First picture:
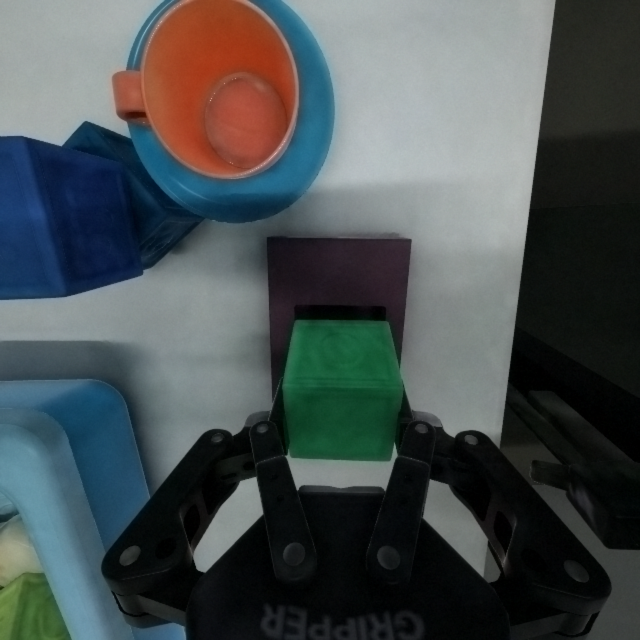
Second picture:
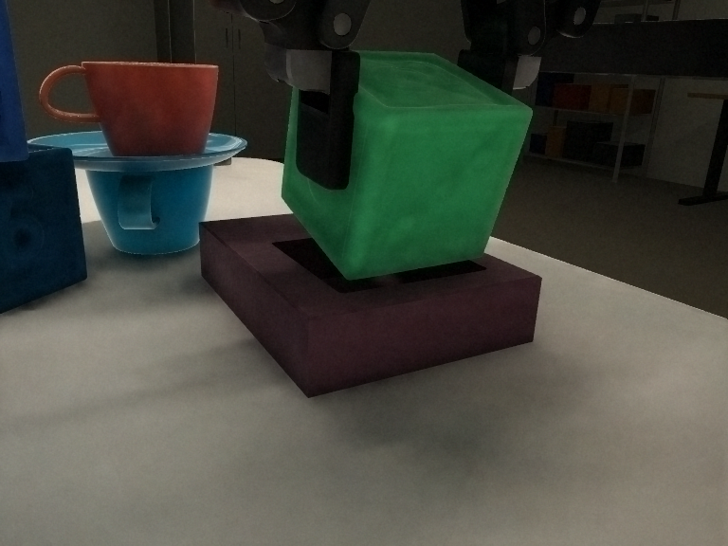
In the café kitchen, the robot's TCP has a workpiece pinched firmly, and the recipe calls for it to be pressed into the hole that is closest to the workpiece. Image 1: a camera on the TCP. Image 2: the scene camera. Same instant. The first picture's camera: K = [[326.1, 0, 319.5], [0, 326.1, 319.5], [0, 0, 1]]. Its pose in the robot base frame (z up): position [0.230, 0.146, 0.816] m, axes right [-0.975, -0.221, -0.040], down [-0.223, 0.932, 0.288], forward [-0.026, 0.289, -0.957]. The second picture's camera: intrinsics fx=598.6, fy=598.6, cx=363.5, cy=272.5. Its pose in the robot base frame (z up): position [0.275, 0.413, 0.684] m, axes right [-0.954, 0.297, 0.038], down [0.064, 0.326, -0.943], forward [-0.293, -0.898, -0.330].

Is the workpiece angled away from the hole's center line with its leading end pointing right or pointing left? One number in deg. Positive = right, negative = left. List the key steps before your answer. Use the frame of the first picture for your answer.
Leading end at [340, 355]
50 mm back along its center line: [340, 421]
If it were straight, that would be at [342, 397]
The difference has a component of 3.3 px left
At about 2.1 px/mm, that's 3.3 / 2.1 = 1.6 mm
Its back end leans asin(1.6 / 50) = 2° that way, so its leading end points right
=> 2
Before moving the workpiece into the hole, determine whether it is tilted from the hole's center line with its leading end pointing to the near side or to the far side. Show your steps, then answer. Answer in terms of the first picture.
Leading end at [340, 355]
50 mm back along its center line: [340, 421]
If it were straight, that would be at [342, 397]
The difference has a component of 26.3 px to the far side
At about 1.84 px/mm, that's 26.3 / 1.84 = 14.3 mm
Its back end leans asin(14.3 / 50) = 17° that way, so its leading end points to the near side
=> near side
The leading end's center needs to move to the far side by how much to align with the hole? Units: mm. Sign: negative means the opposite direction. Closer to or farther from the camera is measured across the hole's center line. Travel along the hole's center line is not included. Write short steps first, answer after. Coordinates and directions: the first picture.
The first picture: leading end at [340, 355], hole at [338, 348]
The second picture: leading end at [378, 227], hole at [375, 255]
Let g be the gap along the axis, d the offset away from the first picture's camera, and s the offset to the right in the first picture
s ≈ 0.7 mm
In the first picture it looks 4.2 mm out along the axis: 0.37 g + 0.93 d = 4.2
In the second picture it looks 9.7 mm out along the axis: 0.95 g - 0.25 d + 0.17 s = 9.7
Solving: g = 10.2 mm, d = 0.5 mm
=> -0.5
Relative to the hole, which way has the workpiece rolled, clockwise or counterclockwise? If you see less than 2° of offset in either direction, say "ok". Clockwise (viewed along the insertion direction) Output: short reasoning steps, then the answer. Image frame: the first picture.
Across its leading end, its midline runs from [297, 354] to [384, 356]
Matched to the hole, that would run from [297, 354] to [384, 357]
So it's rolled about 1° counterclockwise
=> ok
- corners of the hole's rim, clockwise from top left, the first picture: [294, 304], [386, 306], [380, 390], [295, 387]
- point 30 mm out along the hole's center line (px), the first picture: [339, 368]
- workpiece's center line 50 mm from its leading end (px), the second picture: [408, 87]
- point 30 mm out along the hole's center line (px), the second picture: [378, 171]
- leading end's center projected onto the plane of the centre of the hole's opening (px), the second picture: [377, 255]
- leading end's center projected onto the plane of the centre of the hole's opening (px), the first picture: [340, 349]
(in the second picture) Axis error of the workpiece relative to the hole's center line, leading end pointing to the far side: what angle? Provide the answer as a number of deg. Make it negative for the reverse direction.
15
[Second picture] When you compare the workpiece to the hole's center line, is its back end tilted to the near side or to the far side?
near side
